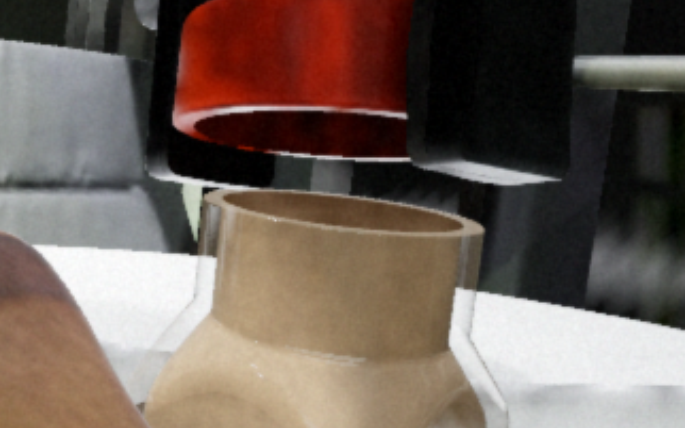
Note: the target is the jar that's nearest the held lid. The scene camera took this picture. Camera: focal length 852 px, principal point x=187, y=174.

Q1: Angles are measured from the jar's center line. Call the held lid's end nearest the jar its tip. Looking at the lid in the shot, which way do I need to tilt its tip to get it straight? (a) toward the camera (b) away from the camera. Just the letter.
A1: b
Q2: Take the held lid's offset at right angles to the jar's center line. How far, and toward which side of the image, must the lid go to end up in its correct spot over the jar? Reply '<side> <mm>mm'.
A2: right 2.3mm
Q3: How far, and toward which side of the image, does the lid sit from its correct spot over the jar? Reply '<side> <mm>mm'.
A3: left 2.3mm
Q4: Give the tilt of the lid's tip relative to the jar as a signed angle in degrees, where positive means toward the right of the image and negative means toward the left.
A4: +2°
